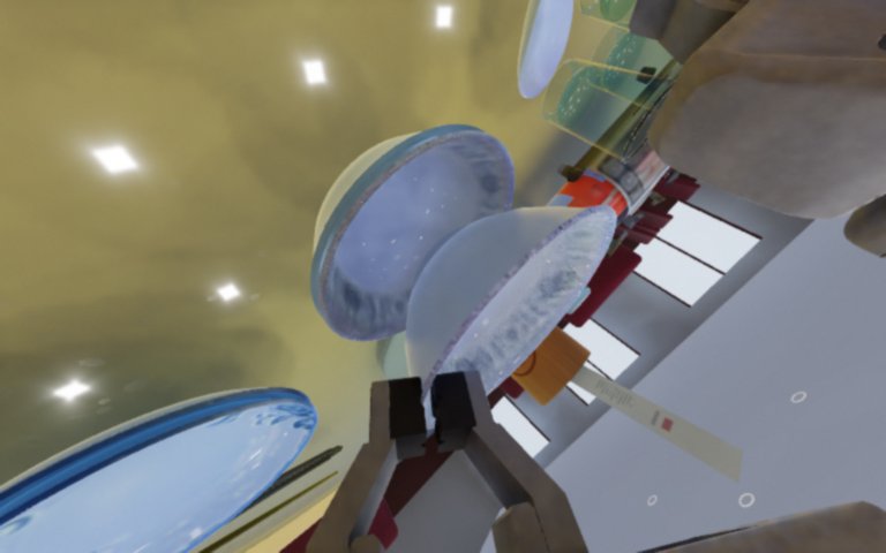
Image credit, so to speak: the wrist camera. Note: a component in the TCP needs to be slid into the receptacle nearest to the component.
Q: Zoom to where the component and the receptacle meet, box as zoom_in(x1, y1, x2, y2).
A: zoom_in(200, 60, 570, 430)
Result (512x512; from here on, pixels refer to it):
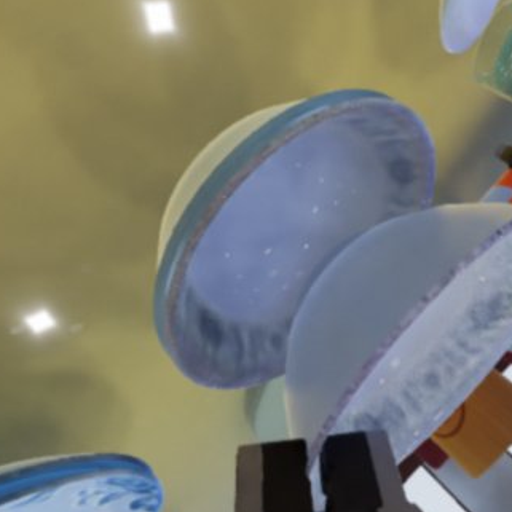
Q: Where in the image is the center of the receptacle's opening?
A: (327, 270)
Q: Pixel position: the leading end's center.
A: (349, 288)
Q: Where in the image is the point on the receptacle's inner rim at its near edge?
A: (234, 190)
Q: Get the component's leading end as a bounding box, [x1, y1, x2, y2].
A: [295, 229, 396, 340]
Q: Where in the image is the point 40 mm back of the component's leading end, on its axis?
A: (431, 358)
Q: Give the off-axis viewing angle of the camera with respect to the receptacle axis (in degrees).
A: 61°
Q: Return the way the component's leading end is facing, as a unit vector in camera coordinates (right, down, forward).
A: [-0.63, -0.58, 0.51]
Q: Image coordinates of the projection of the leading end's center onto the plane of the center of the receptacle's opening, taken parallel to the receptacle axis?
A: (338, 279)
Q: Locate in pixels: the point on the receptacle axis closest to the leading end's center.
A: (338, 280)
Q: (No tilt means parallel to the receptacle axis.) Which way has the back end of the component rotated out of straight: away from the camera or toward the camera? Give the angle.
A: Toward the camera, 6°
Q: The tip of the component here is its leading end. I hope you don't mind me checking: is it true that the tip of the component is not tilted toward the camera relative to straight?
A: Yes
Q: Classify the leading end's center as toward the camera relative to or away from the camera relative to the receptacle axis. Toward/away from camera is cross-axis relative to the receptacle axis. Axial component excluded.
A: away
